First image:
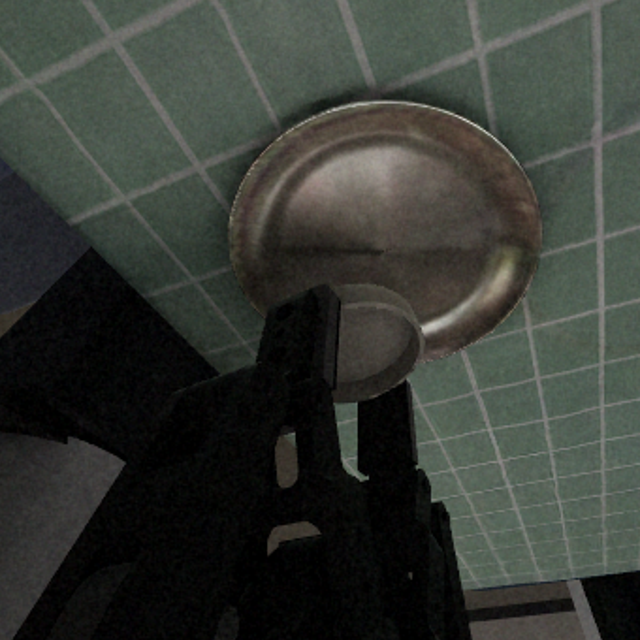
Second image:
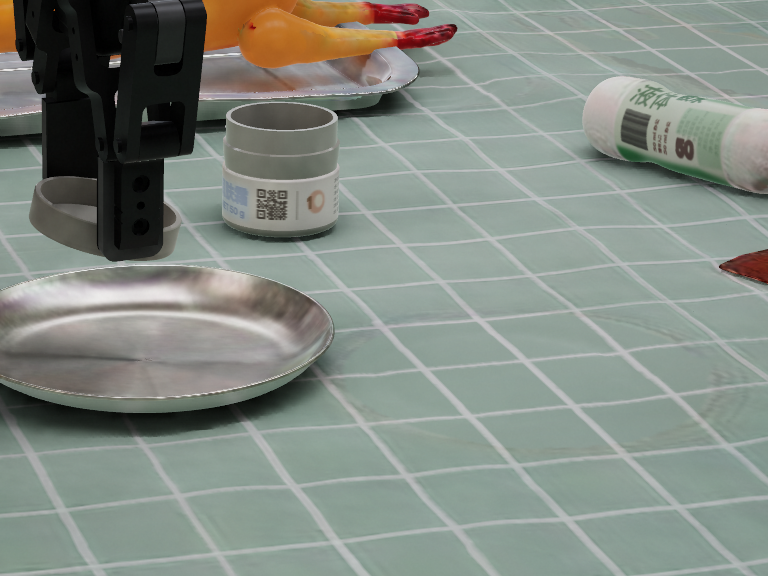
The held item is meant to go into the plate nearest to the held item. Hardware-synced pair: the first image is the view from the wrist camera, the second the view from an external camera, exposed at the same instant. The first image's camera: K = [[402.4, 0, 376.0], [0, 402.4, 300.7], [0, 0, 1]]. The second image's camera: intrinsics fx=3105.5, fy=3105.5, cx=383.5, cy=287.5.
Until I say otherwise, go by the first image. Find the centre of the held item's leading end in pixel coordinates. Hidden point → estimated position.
(351,337)
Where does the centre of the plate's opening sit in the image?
(383,267)
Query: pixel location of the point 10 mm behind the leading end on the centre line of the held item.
(355,355)
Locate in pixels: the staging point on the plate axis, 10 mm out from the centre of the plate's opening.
(383,280)
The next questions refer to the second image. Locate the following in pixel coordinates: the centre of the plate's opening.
(140,330)
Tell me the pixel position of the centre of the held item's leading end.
(101,233)
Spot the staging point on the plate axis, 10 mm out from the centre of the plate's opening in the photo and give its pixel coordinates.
(140,304)
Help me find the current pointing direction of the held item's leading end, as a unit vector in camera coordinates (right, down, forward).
[-0.25, 0.92, 0.30]
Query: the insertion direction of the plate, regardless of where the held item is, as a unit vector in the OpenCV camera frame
[-0.03, 0.95, 0.32]
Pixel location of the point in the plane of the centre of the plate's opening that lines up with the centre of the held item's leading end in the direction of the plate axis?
(101,334)
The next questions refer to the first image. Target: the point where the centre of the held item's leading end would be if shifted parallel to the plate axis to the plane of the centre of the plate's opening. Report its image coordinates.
(354,278)
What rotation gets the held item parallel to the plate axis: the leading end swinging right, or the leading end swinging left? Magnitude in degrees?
Right, 13°
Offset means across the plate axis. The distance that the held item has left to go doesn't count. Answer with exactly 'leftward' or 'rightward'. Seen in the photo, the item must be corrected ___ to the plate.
rightward
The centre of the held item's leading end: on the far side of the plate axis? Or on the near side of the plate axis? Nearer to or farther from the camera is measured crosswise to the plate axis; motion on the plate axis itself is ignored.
Far side
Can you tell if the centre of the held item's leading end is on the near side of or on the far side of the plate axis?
Far side
